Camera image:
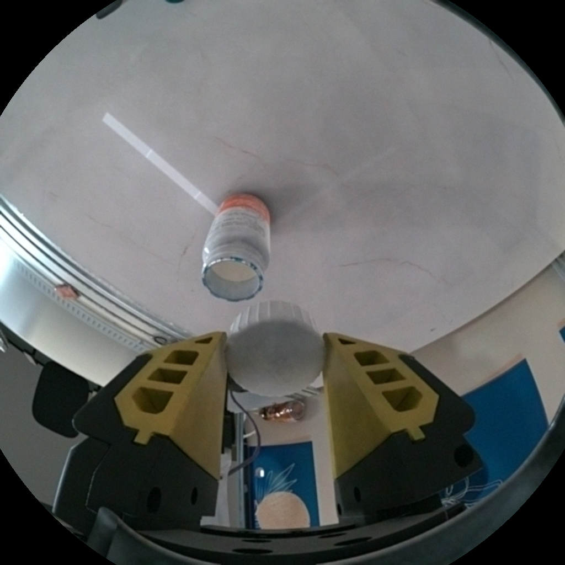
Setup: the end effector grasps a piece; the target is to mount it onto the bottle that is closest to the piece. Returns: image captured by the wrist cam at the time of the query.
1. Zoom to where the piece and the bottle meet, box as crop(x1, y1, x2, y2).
crop(140, 210, 400, 470)
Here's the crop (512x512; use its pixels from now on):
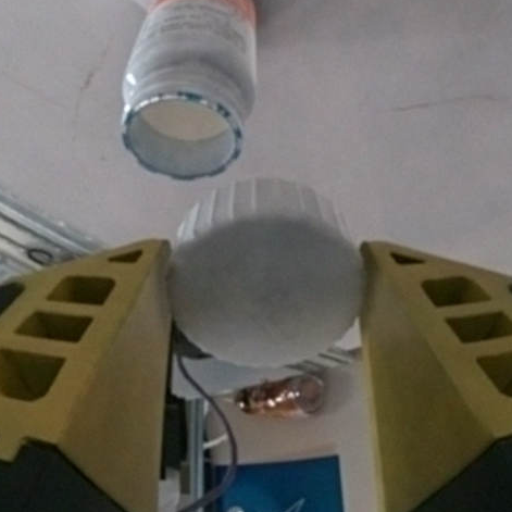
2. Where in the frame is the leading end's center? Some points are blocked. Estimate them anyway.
[264, 260]
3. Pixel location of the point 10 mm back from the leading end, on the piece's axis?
[265, 285]
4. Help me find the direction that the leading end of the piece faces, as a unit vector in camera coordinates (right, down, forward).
[-0.06, -0.31, 0.95]
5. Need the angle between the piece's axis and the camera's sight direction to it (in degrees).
33
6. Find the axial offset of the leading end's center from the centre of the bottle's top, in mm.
39
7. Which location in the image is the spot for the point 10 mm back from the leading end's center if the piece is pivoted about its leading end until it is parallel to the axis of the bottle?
[265, 299]
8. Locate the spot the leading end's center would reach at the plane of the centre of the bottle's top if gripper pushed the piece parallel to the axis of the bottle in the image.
[261, 141]
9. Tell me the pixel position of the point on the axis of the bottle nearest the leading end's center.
[165, 260]
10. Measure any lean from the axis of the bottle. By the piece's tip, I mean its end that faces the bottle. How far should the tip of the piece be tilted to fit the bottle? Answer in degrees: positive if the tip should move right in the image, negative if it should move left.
-3°
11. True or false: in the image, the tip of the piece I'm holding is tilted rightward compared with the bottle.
True
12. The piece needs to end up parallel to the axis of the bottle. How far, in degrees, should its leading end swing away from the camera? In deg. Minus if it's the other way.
-27
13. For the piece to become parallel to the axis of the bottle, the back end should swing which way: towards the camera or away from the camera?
away
